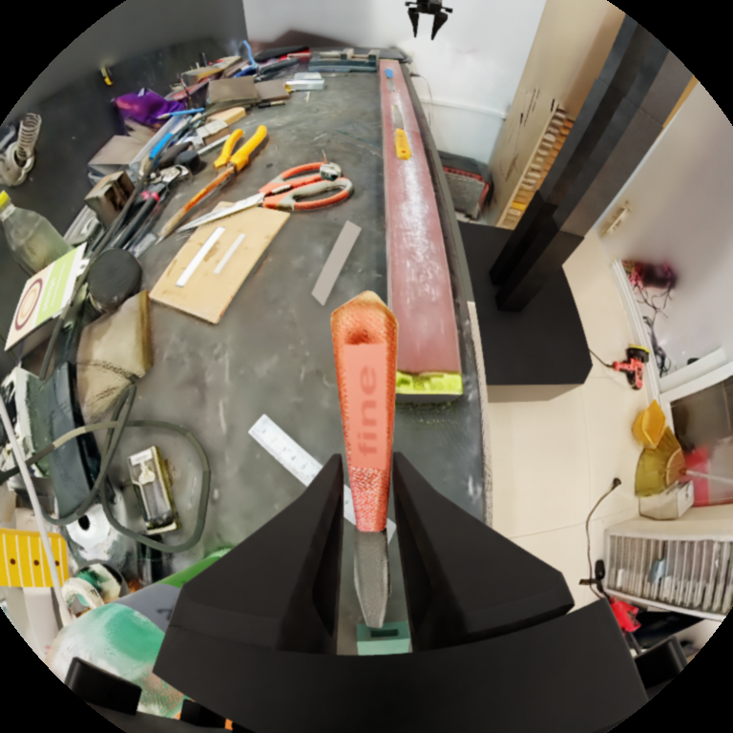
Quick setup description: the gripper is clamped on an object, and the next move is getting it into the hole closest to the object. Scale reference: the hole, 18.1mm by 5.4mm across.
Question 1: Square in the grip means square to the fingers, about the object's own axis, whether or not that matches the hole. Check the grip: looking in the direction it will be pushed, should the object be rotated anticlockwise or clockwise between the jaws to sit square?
It should be rotated anticlockwise between the jaws.
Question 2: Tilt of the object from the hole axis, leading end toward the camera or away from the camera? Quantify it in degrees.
Away, 4°
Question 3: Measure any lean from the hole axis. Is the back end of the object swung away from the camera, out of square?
No
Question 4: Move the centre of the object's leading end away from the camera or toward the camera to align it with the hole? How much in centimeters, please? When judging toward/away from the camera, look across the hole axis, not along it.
Toward, 0.31 cm
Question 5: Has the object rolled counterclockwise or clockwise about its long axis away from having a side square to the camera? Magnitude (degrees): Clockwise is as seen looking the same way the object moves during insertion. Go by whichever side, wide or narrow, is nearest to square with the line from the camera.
Clockwise, 11°
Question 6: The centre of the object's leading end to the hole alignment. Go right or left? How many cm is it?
Right, 0.61 cm
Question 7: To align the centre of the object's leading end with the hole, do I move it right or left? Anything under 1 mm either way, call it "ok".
Right
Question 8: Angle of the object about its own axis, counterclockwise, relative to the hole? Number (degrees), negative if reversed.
-13
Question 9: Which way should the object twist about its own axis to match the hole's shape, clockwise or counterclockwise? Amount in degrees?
Counterclockwise, 13°
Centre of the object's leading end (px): [374, 626]
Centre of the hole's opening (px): [384, 633]
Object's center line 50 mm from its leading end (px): [373, 586]
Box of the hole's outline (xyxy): [369, 629, 399, 637]
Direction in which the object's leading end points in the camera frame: [0.03, 0.97, 0.25]
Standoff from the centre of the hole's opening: 0.40 cm
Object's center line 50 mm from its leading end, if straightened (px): [373, 582]
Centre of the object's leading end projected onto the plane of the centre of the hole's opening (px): [374, 629]
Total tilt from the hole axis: 4°
